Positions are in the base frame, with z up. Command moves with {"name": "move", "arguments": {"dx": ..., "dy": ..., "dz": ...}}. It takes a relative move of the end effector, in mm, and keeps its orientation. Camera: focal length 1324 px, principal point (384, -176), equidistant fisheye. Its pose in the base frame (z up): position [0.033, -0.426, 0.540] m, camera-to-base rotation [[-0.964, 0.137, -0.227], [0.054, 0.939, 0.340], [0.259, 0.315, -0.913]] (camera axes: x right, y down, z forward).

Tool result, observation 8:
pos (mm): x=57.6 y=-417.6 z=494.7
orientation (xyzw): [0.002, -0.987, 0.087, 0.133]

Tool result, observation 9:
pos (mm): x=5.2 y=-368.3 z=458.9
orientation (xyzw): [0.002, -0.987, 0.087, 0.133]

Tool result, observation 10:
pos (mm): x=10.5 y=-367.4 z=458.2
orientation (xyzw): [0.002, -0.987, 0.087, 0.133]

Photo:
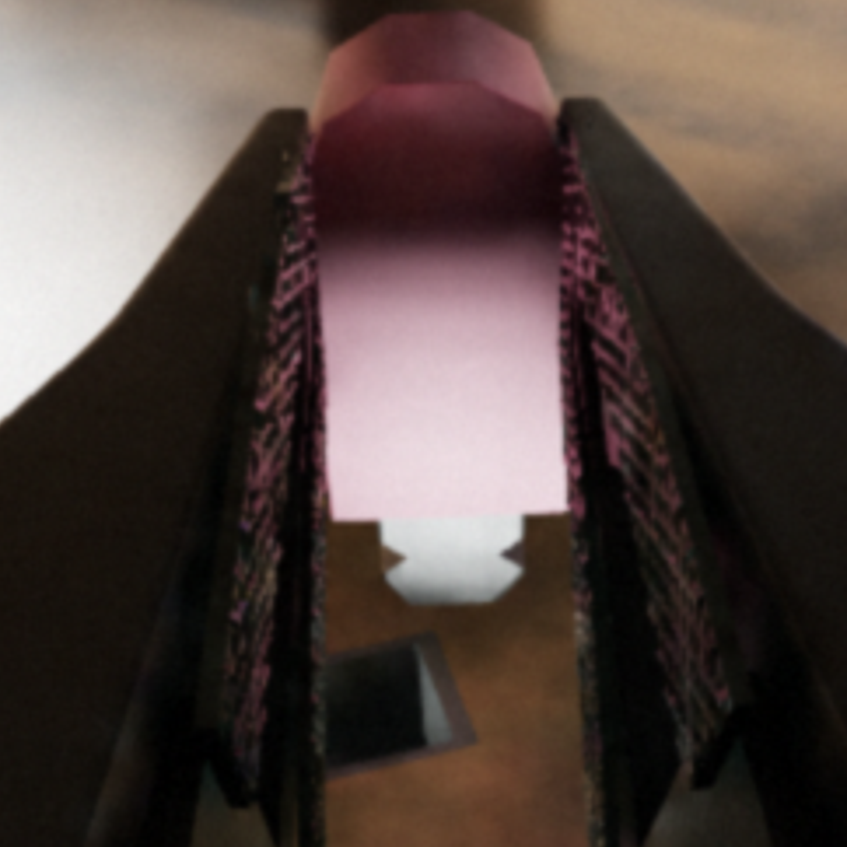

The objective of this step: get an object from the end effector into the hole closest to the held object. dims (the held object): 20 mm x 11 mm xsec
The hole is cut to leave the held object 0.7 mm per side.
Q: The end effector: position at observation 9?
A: x=5.2 y=-368.3 z=458.9
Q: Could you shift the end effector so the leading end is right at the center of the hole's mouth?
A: {"name": "move", "arguments": {"dx": 14.3, "dy": 10.1, "dz": 4.9}}
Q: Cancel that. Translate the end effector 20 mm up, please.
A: {"name": "move", "arguments": {"dx": 0.0, "dy": 0.0, "dz": 20.0}}
